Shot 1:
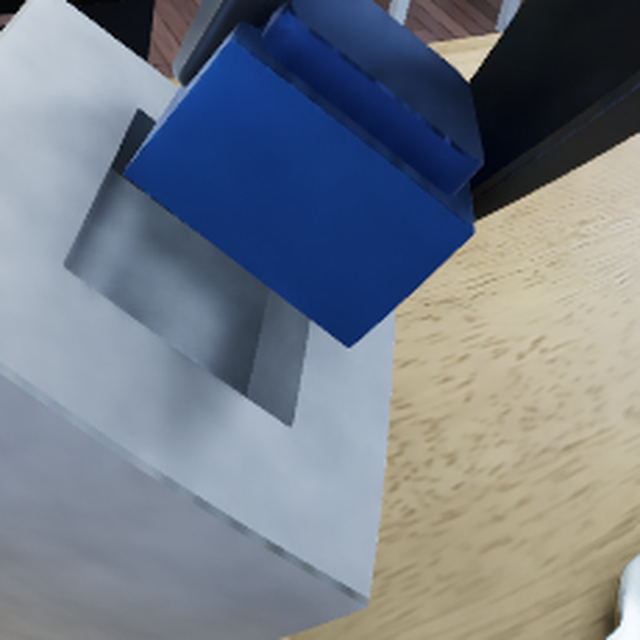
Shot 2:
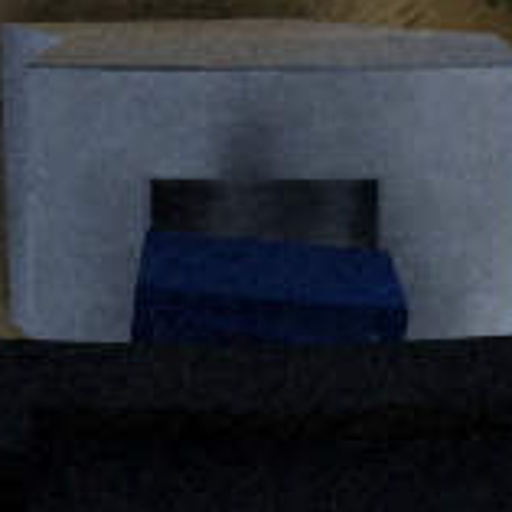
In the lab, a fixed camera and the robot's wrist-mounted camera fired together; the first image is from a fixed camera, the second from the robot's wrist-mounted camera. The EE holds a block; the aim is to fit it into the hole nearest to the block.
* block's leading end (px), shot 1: (262, 197)
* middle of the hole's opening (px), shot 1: (211, 256)
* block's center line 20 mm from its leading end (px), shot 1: (370, 75)
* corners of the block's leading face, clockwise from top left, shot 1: (189, 72), (367, 211), (349, 351), (121, 174)
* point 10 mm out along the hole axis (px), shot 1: (266, 209)
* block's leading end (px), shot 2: (254, 346)
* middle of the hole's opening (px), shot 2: (261, 291)
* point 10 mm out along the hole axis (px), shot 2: (259, 315)
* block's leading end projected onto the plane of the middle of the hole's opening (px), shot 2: (256, 328)
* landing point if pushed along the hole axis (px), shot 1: (223, 232)
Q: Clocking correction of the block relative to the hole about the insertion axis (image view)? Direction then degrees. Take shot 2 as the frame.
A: CCW 7 deg
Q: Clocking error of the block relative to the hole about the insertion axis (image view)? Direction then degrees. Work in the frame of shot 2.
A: CW 7 deg
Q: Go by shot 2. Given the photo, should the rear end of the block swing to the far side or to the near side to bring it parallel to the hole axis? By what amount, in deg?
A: near side, 5°
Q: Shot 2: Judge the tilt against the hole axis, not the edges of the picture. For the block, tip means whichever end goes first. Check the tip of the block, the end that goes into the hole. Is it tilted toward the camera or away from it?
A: Toward the camera
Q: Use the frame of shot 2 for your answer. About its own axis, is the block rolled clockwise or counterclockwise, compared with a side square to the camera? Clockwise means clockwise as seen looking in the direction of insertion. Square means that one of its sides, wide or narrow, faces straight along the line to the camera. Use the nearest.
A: clockwise
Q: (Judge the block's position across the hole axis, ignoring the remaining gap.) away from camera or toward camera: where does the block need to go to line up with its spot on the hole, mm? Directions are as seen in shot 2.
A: toward camera, 5.6 mm
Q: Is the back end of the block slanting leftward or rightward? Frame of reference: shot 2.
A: It slants rightward.
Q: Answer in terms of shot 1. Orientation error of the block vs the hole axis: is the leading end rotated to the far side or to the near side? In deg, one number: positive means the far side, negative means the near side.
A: -4
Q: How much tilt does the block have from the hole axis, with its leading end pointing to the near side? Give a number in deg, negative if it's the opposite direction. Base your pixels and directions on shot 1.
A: 4
